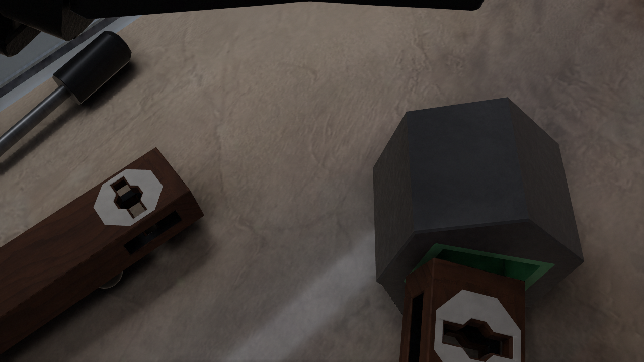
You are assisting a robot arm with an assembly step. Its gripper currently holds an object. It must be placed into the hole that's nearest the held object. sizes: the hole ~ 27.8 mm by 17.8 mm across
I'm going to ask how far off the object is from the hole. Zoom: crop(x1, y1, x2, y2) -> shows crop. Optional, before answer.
crop(310, 72, 600, 362)
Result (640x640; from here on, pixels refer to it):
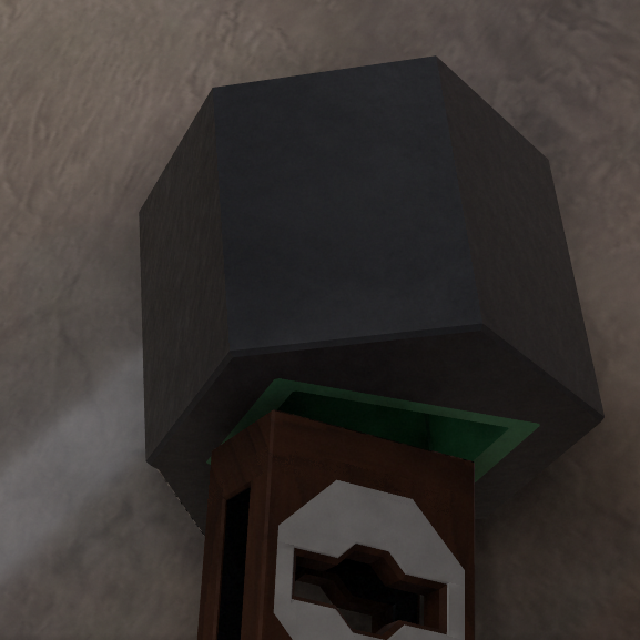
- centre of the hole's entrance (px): (369, 444)
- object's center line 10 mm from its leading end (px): (337, 537)
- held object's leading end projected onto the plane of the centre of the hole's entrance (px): (337, 424)
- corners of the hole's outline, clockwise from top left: (293, 390), (510, 427), (437, 492), (234, 460)

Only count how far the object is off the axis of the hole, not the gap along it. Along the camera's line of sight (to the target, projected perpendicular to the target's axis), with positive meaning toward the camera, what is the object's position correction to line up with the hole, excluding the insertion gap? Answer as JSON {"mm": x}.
{"mm": -5.5}

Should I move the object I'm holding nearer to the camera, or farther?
I should move it farther.

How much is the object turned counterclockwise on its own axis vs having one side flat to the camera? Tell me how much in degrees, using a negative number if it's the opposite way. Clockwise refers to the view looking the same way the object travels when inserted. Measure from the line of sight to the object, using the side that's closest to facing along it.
-29
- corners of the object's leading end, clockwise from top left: (210, 449), (272, 407), (476, 460), (402, 497)
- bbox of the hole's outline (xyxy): [234, 390, 510, 492]
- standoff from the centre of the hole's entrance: 4.0 mm
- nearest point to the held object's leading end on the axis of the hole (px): (372, 474)
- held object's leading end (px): (340, 455)

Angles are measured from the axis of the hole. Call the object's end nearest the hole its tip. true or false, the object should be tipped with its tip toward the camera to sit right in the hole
false

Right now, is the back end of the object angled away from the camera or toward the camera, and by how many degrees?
Away from the camera, 7 degrees

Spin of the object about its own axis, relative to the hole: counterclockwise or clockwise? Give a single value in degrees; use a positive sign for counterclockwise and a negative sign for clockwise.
-4

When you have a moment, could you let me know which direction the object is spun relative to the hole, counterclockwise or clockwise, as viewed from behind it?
Clockwise
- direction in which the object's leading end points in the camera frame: [0.13, -0.88, 0.46]
